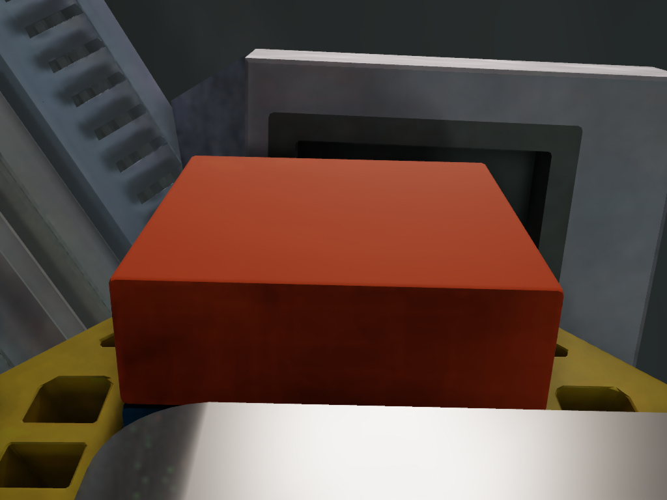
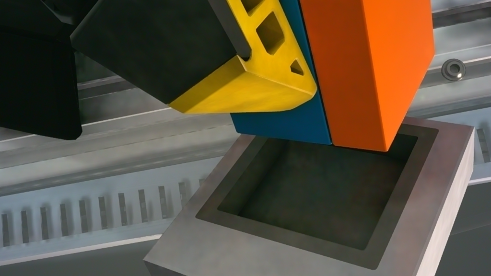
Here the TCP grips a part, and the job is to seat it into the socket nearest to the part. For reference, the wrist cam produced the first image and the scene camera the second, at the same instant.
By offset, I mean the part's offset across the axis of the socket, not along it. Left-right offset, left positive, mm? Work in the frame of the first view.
18 mm
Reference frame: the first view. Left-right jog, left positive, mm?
-18 mm
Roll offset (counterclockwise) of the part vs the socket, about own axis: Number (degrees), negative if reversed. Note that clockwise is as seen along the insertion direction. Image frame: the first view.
1
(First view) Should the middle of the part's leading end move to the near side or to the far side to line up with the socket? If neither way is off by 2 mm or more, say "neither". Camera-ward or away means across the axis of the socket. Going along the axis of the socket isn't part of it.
Far side
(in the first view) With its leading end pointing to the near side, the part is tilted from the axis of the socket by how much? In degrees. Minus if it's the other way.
3
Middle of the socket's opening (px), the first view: [413, 265]
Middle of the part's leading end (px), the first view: [334, 290]
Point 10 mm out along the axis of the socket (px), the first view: [418, 281]
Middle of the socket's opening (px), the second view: [318, 172]
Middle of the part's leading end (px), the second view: [337, 93]
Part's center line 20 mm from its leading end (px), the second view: [327, 45]
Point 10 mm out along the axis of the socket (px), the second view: [314, 152]
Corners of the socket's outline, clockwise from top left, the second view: [285, 114], [419, 136], [364, 250], [215, 209]
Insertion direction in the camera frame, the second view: [0.22, 0.76, 0.61]
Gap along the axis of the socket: 23 mm
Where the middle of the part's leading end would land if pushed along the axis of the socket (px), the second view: [344, 142]
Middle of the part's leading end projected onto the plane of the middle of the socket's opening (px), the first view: [335, 251]
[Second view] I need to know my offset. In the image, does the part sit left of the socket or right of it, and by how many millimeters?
Right of it, 11 mm
